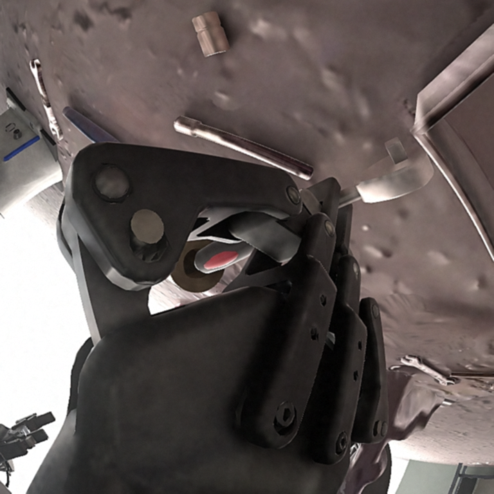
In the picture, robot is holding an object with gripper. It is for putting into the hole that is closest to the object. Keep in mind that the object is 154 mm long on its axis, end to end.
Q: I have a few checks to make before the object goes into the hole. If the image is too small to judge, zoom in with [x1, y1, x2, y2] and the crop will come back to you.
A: [170, 230, 270, 330]
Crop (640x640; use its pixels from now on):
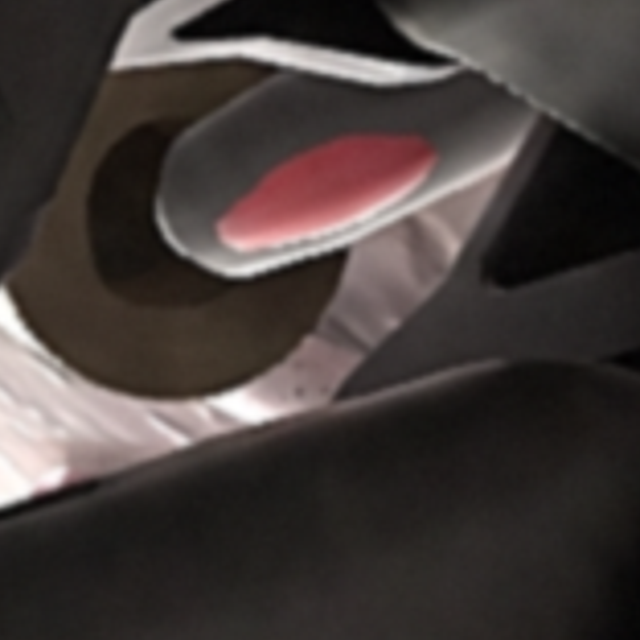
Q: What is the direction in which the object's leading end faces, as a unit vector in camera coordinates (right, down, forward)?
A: [-0.68, 0.30, 0.66]
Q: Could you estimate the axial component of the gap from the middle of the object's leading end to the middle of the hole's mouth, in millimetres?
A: 5 mm
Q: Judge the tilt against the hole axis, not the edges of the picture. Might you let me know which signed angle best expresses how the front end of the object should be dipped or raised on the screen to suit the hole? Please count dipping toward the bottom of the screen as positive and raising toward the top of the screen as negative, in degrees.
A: -20°
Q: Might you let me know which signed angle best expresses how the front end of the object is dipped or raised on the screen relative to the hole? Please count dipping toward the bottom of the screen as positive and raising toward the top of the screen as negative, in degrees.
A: +20°
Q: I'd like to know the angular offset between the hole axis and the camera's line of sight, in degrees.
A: 16°
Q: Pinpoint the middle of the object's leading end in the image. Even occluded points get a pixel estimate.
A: [191, 215]
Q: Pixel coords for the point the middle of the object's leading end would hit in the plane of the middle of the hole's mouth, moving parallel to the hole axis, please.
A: [179, 212]
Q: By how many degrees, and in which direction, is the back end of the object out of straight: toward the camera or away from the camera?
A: 16°, away from the camera
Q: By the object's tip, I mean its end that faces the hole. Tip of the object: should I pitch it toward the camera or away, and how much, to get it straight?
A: Away, 16°
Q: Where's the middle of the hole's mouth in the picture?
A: [178, 212]
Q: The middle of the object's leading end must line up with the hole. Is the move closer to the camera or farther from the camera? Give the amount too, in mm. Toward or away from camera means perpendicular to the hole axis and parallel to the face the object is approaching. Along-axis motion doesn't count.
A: 0 mm
